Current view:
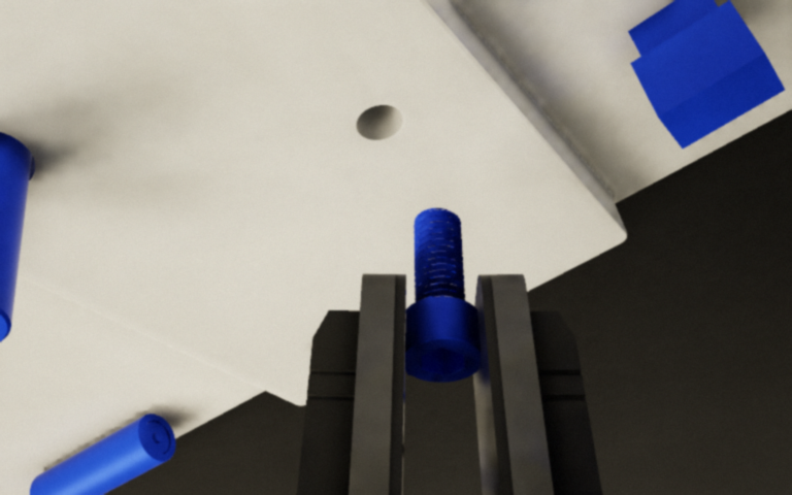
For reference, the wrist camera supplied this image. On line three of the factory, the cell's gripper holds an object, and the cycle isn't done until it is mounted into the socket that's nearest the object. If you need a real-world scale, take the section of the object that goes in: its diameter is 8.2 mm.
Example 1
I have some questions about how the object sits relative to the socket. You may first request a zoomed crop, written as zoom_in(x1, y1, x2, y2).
zoom_in(210, 10, 610, 410)
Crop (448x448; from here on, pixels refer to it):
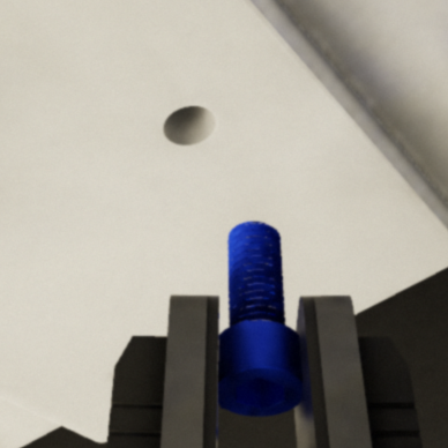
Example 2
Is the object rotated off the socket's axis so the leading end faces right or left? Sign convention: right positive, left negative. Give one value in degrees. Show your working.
Leading end at [254, 237]
20 mm back along its center line: [257, 343]
If it were straight, that would be at [281, 343]
The difference has a component of 23.2 px left
At about 7.03 px/mm, that's 23.2 / 7.03 = 3.3 mm
Its back end leans asin(3.3 / 20) = 9° that way, so its leading end points right
=> 9
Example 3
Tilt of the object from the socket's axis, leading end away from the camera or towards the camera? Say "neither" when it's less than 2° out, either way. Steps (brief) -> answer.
If it were straight, the object would be seen about 52° from end-on
It's seen about 49° from end-on
Its back end leans 52 - 49 = 3° towards the camera, so its leading end points away from the camera
=> away
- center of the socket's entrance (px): [190, 126]
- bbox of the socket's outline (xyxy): [164, 106, 215, 145]
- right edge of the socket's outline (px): [215, 120]
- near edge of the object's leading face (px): [250, 219]
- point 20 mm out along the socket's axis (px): [209, 213]
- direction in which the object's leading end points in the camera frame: [0.00, -0.77, 0.63]
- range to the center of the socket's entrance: 16.9 cm
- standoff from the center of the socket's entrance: 26.9 mm
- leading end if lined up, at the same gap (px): [217, 245]
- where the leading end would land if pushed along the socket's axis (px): [223, 118]
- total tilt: 10°
